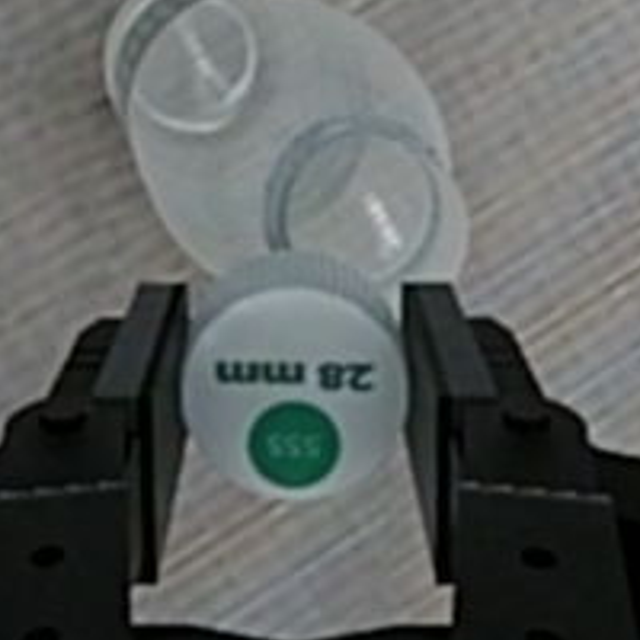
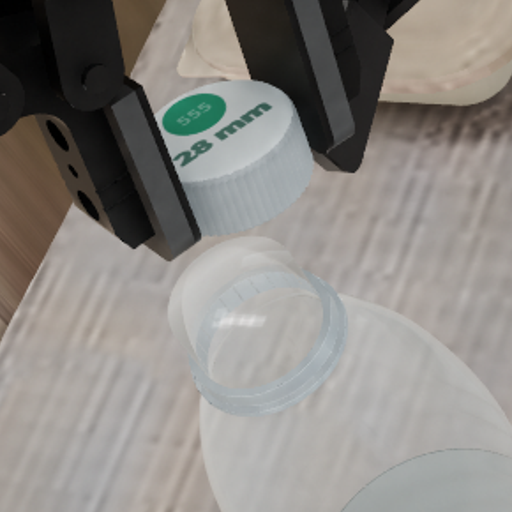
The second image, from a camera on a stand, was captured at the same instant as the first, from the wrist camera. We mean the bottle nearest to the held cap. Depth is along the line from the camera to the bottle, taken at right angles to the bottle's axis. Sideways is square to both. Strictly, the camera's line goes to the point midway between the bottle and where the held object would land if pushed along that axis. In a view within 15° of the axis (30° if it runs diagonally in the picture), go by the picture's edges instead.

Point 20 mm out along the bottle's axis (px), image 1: (435, 273)
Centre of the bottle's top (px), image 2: (231, 293)

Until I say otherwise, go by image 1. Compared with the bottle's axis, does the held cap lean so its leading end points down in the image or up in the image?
Up
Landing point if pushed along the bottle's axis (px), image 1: (285, 338)
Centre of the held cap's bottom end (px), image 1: (294, 352)
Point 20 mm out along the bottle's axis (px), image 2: (185, 230)
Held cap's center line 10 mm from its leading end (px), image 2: (219, 141)
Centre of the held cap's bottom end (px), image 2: (234, 182)
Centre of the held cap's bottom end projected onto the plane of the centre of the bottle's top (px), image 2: (246, 200)
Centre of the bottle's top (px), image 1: (387, 235)
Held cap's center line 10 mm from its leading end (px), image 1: (294, 383)
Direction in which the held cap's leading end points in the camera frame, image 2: [0.24, 0.73, 0.64]

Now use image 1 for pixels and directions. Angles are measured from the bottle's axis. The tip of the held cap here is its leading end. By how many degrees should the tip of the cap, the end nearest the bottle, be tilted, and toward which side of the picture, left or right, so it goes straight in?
13° to the left

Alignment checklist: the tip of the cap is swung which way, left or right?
right

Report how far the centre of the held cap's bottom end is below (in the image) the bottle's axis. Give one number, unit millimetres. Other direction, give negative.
15

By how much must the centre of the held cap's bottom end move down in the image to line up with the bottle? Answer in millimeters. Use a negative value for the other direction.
-15
